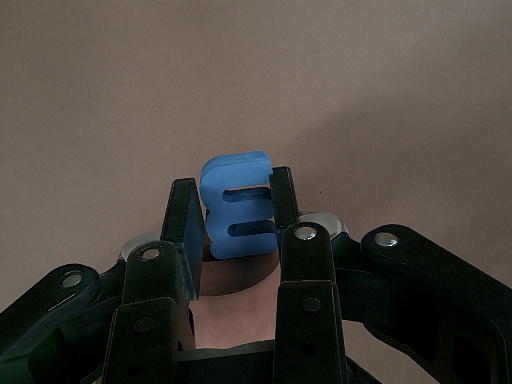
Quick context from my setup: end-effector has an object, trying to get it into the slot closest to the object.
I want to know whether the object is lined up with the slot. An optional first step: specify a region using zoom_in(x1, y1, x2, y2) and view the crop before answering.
zoom_in(140, 100, 380, 340)
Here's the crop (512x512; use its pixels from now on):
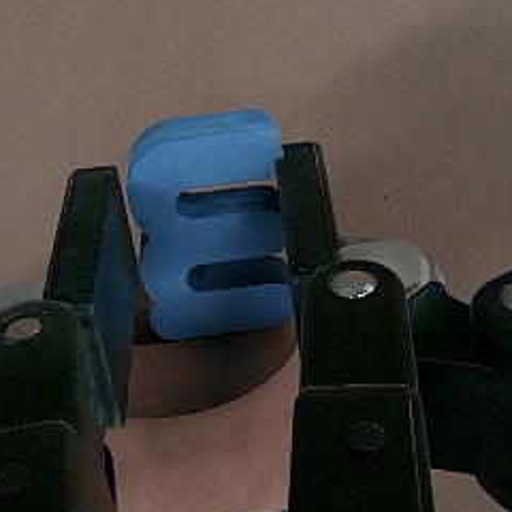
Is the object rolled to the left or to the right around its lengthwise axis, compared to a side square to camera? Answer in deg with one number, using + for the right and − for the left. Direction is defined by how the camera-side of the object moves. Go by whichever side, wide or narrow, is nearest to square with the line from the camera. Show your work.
Across its leading end, its midline runs from (160, 327) to (288, 312)
Square to the camera, that would run from (160, 328) to (288, 311)
So it's rolled about 1° to the left
Answer: -1
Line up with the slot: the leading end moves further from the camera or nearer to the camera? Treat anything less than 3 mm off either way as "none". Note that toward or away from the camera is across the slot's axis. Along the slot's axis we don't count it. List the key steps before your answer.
Leading end at (224, 320), slot at (171, 324)
Gap along the axis ≈ 0.7 mm
Pushed straight in, it lands at (224, 323)
Its miss has a component of 7.7 px nearer to the camera
Scale that way ≈ 3.64 px/mm
Offset = 7.7 / 3.64 = 2.1 mm
Answer: none
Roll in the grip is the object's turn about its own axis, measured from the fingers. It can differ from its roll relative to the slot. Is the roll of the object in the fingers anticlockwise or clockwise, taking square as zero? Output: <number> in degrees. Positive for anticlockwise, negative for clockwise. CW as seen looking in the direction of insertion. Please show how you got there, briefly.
Across its leading end, its midline runs from (160, 327) to (288, 312)
Square in the fingers, that would run from (160, 326) to (288, 313)
So it's rolled about 1° anticlockwise
Answer: 1
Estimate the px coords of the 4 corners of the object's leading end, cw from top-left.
(160, 313), (285, 298), (291, 327), (160, 342)
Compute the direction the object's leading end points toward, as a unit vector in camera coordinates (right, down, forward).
[0.09, 0.86, 0.51]
